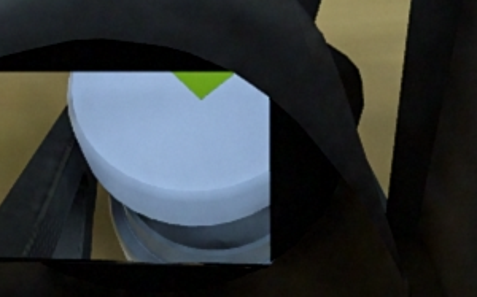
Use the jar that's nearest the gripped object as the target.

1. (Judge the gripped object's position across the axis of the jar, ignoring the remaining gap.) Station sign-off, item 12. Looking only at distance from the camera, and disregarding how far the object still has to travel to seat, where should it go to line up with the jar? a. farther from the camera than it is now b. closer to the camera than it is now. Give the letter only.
b

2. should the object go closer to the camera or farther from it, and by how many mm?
closer to the camera, 5 mm

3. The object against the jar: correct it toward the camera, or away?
toward the camera

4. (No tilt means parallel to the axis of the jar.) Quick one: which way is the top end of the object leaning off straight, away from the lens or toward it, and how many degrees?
Toward the lens, 2°

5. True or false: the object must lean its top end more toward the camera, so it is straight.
False

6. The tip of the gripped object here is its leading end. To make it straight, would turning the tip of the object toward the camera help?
Yes

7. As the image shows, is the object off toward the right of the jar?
No

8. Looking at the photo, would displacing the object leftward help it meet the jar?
No

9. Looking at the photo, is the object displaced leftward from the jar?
Yes
